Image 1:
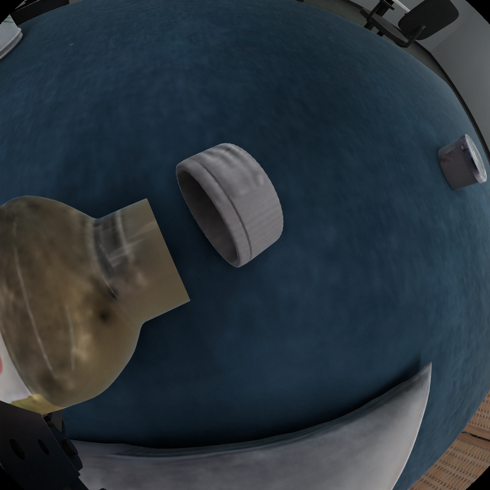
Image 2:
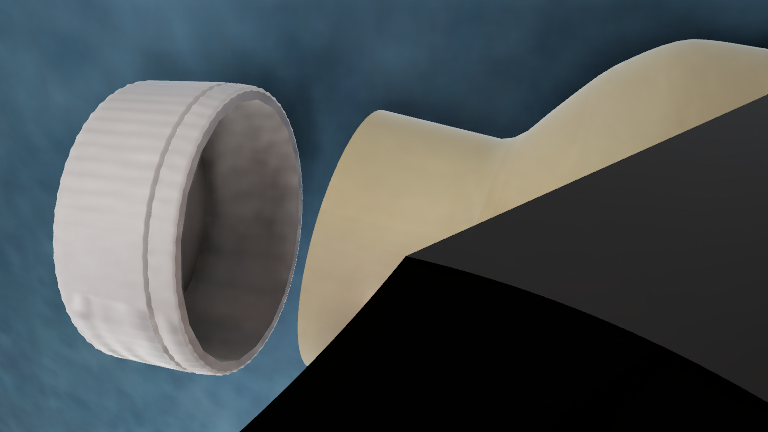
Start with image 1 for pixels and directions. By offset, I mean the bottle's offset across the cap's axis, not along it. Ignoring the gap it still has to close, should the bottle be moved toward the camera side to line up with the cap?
No
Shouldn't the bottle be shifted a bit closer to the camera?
No
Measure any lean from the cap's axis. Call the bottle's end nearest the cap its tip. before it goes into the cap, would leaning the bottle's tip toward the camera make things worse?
no
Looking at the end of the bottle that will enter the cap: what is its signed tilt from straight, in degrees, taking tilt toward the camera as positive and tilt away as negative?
-1.6°
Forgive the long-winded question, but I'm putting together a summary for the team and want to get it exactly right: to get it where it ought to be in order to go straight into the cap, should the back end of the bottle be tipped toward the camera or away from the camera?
Away
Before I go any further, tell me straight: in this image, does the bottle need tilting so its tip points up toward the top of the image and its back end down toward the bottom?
Yes
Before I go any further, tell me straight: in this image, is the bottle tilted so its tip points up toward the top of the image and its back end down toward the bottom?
No
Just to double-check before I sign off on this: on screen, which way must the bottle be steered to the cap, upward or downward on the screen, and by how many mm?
Upward, 2 mm
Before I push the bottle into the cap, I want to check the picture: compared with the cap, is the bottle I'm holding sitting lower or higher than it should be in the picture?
lower
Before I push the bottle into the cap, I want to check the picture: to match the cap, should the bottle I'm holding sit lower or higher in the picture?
higher
